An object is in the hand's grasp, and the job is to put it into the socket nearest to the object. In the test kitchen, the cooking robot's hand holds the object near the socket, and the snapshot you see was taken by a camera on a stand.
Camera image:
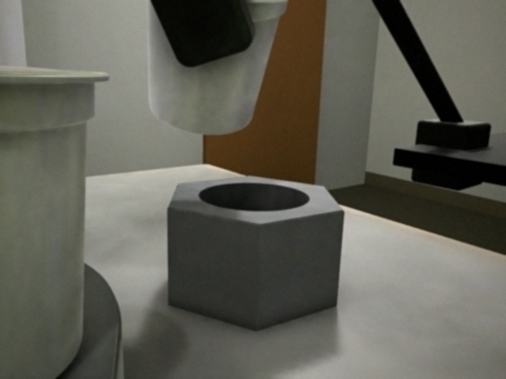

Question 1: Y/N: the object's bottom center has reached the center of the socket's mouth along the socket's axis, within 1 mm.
no
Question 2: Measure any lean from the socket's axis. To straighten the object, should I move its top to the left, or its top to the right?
Top to the left
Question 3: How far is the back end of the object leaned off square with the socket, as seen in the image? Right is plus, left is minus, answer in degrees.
7°
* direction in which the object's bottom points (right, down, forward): [-0.17, 0.80, 0.57]
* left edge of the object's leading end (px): [149, 102]
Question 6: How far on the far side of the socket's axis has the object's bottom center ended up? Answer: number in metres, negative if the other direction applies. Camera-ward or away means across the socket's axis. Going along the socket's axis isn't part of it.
0.0051
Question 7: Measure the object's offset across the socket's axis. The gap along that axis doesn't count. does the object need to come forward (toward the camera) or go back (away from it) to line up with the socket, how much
forward, 5.1 mm
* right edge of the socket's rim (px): [309, 196]
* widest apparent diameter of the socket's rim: 111 px
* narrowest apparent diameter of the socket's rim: 28 px
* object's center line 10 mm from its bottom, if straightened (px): [201, 81]
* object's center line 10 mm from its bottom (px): [204, 83]
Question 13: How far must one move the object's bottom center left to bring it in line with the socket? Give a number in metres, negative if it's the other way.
-0.0194
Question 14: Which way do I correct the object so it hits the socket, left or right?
right
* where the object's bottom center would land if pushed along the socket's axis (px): [200, 190]
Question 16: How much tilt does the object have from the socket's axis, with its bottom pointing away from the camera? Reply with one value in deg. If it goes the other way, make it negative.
22
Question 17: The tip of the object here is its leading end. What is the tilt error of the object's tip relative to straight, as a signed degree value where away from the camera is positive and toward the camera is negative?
+22°
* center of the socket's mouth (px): [254, 195]
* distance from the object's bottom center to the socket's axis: 0.0200 m
